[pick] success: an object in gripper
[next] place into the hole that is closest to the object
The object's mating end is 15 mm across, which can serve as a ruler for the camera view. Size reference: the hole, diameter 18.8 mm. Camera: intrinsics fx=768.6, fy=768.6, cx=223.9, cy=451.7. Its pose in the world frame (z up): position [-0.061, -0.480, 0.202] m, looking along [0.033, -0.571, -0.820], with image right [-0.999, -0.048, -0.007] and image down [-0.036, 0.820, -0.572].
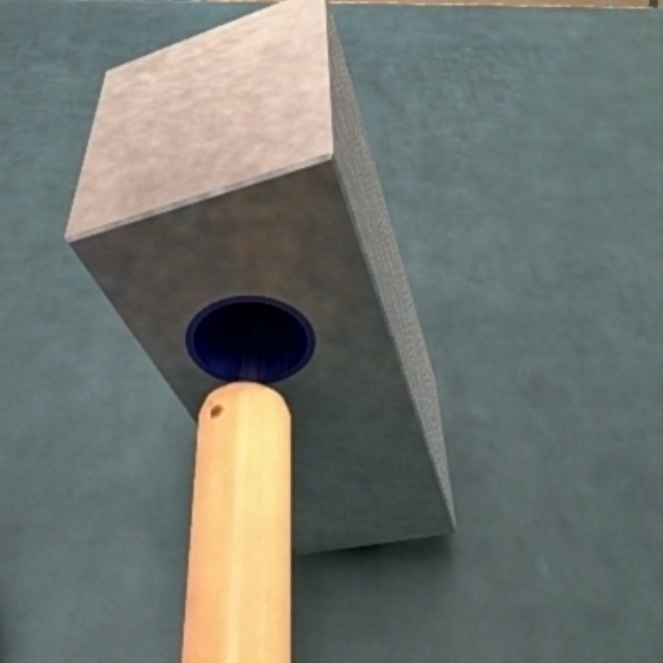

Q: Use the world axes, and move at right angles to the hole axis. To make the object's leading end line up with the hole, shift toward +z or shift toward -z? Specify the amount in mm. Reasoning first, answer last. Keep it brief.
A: Move to the right ≈ 0.4 mm, along [-1.00, 0.00, -0.01]
Move further from the camera ≈ -5.3 mm, along [0.01, 0.00, -1.00]
z: 0.4 × -0.01 + -5.3 × -1.0 = 5.3 mm
=> +z, 5.3 mm

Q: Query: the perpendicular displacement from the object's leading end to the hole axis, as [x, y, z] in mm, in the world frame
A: [-0.4, 0.0, 5.3]

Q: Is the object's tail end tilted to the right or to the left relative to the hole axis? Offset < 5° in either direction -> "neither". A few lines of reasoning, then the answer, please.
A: Leading end at (245, 393)
30 mm back along its center line: (239, 563)
If it were straight, that would be at (238, 555)
The difference has a component of 1.0 px to the right
At about 6.86 px/mm, that's 1.0 / 6.86 = 0.1 mm
Its tail end leans asin(0.1 / 30) = 0° that way
=> neither

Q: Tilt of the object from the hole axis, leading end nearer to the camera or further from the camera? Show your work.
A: If it were straight, the object would be seen about 51° from end-on
It's seen about 56° from end-on
Its tail end leans 56 - 51 = 5° further from the camera, so its leading end points nearer to the camera
=> nearer

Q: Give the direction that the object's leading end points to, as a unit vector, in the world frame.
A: [0.00, -1.00, 0.09]

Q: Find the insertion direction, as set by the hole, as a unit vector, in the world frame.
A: [0.00, -1.00, 0.00]

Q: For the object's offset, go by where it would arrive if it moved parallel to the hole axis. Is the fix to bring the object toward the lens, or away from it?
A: Toward the lens, 5.3 mm.

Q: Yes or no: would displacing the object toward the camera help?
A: Yes
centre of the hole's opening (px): (250, 343)
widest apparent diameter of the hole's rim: 114 px
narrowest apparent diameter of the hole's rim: 78 px
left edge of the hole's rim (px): (193, 341)
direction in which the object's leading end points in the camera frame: [0.04, -0.87, 0.49]
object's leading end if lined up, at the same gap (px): (249, 372)
